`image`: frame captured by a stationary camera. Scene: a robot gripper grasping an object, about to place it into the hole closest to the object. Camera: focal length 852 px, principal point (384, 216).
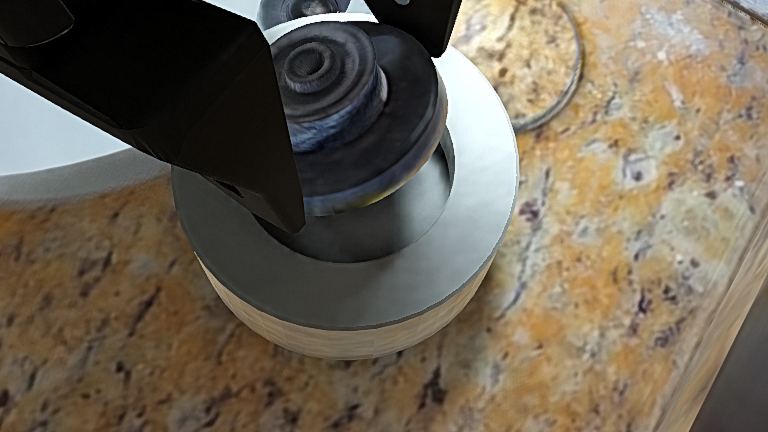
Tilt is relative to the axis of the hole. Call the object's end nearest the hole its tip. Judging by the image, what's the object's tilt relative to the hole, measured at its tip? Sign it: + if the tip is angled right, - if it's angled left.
15.8°

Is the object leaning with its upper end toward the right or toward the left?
Its upper end is leaning toward the left.

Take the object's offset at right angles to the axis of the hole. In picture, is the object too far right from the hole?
No

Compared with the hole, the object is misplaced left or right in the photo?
Left

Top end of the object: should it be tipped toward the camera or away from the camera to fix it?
toward

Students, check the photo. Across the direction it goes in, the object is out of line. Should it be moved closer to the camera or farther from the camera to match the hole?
Closer

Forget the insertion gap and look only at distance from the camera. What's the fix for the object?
Move it toward the camera.
